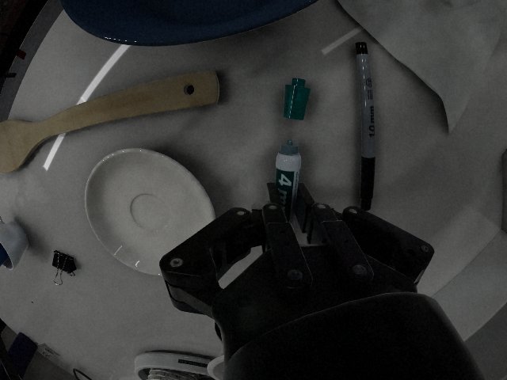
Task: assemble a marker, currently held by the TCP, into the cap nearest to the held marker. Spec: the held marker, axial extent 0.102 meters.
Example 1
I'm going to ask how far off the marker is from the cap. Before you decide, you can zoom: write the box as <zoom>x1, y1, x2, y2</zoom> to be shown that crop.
<zoom>240, 80, 350, 190</zoom>
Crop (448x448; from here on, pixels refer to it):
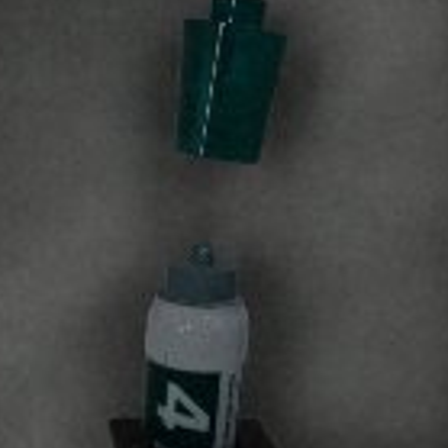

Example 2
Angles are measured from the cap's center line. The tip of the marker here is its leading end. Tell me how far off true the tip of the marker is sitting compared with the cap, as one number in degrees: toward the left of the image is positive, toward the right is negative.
5°

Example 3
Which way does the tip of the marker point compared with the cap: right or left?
Left
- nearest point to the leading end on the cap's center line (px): [203, 235]
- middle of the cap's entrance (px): [216, 156]
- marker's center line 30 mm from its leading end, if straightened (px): [175, 408]
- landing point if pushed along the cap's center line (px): [216, 159]
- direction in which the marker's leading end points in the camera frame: [0.02, -0.91, -0.42]
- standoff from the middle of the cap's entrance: 14.0 mm
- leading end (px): [203, 241]
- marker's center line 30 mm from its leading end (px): [191, 408]
